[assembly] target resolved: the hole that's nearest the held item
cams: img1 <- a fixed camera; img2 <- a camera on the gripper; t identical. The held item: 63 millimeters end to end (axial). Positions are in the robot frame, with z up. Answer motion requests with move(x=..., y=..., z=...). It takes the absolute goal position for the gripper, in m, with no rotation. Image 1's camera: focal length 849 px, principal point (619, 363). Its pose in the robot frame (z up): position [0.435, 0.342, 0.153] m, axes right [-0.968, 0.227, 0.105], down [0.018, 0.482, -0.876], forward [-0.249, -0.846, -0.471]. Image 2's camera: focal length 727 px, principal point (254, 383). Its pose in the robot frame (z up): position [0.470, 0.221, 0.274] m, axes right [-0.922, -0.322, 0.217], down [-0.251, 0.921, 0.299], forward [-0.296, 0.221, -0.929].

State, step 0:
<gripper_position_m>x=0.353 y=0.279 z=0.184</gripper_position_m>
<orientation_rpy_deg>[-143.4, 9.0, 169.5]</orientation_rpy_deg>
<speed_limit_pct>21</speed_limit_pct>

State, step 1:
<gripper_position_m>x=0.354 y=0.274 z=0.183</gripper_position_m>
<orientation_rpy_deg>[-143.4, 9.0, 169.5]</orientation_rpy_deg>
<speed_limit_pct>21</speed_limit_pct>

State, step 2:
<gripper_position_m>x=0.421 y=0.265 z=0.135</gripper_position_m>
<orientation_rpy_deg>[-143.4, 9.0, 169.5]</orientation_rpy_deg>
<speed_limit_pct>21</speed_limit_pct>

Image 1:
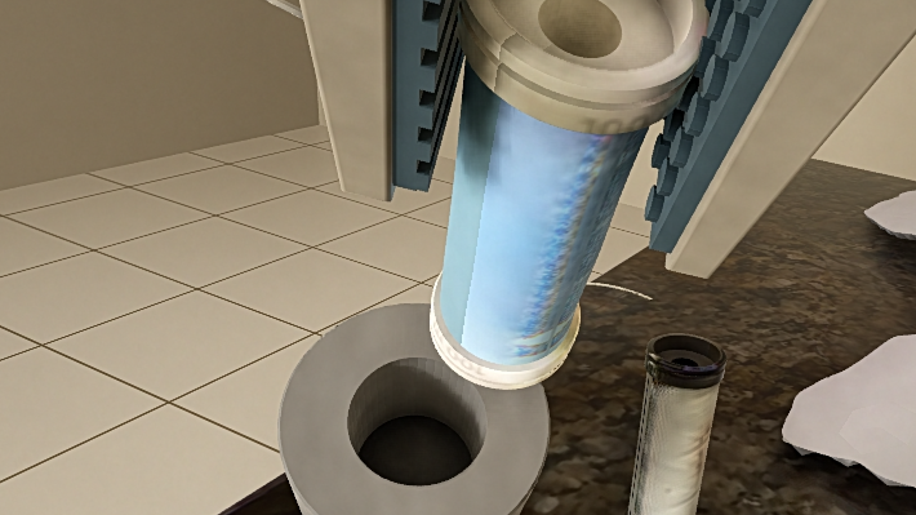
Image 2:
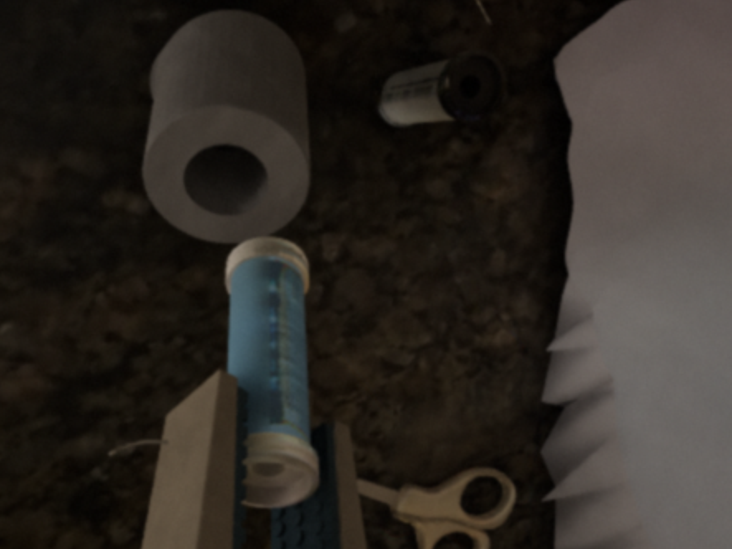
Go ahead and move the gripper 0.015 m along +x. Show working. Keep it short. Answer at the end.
Now at x=0.421 y=0.265 z=0.135
Move by x=0.015 y=0.000 z=0.000
x: 0.421 + 0.015 = 0.436
y: 0.265 + 0.000 = 0.265
z: 0.135 + 0.000 = 0.135
Final answer: move(x=0.436, y=0.265, z=0.135)
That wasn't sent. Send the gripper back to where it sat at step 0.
move(x=0.353, y=0.279, z=0.184)
